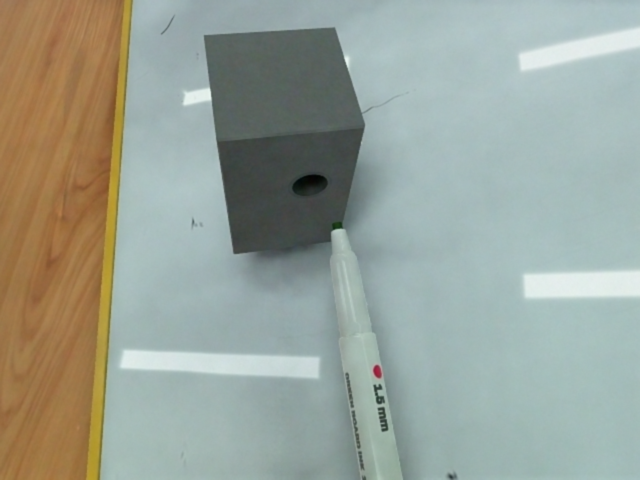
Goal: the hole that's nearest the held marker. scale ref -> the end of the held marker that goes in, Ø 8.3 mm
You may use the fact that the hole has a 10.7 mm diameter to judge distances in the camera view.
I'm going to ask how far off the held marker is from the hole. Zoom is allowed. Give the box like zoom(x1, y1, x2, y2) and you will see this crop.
zoom(220, 120, 440, 340)
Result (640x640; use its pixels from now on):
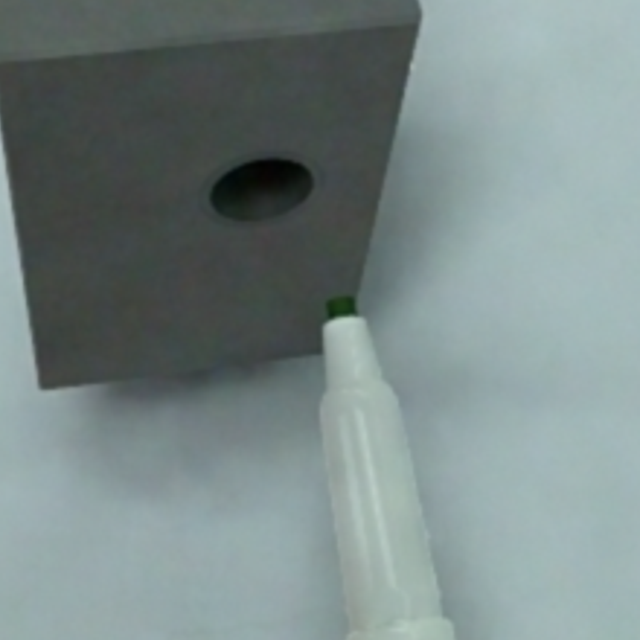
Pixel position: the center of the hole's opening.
(261, 190)
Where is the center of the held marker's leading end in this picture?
(340, 302)
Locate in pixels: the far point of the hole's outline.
(269, 218)
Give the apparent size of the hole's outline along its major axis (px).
105 px
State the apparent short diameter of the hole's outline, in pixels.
60 px
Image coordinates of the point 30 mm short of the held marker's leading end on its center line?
(392, 601)
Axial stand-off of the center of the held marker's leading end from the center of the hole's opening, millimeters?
13.5 mm
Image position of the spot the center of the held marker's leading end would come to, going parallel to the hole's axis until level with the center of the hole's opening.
(313, 191)
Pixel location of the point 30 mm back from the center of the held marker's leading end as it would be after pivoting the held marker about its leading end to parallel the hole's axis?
(410, 587)
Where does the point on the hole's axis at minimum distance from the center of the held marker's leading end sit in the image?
(287, 303)
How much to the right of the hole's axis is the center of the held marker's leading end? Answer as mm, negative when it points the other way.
5.1
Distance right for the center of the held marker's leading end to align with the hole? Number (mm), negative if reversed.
-5.1
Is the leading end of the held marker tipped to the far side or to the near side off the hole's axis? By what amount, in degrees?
near side, 7°
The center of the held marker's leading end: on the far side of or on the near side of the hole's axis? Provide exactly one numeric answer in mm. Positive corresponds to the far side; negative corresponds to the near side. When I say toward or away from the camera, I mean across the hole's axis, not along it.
2.2
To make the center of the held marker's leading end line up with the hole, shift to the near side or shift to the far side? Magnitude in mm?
near side, 2.2 mm
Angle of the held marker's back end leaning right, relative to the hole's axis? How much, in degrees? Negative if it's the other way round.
-3
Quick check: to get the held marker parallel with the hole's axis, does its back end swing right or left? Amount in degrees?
right, 3°
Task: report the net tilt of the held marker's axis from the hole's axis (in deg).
8°
